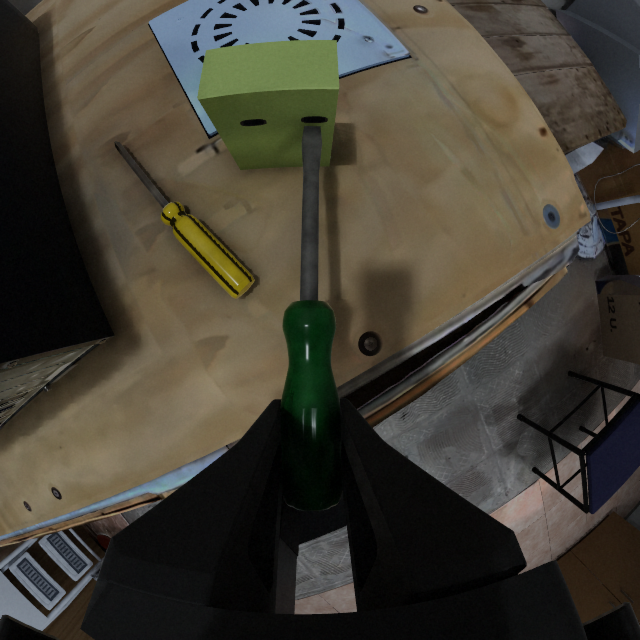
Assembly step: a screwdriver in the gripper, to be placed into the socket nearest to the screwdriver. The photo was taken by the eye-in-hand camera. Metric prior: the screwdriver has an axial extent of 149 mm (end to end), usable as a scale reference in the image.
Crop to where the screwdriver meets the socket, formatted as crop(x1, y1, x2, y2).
crop(250, 80, 370, 200)
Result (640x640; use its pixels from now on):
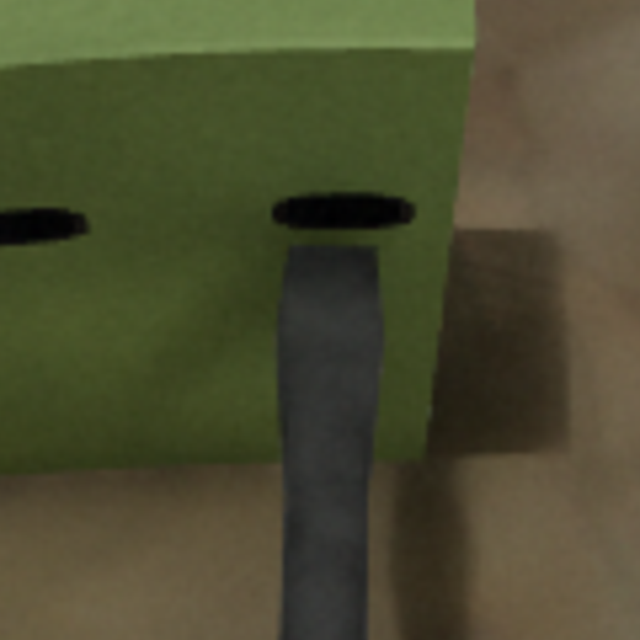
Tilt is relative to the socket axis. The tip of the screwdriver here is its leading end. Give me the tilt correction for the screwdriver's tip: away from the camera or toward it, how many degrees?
Toward the camera, 13°
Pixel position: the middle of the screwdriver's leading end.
(331, 249)
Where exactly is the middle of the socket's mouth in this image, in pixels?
(343, 211)
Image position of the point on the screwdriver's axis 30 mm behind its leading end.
(330, 544)
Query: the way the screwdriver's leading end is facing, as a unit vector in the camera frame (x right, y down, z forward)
[-0.01, -0.99, 0.14]
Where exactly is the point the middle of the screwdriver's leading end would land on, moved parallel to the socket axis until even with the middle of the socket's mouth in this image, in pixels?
(331, 226)
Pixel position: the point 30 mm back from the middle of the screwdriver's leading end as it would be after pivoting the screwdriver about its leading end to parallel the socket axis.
(335, 582)
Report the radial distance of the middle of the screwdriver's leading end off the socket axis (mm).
2.5 mm
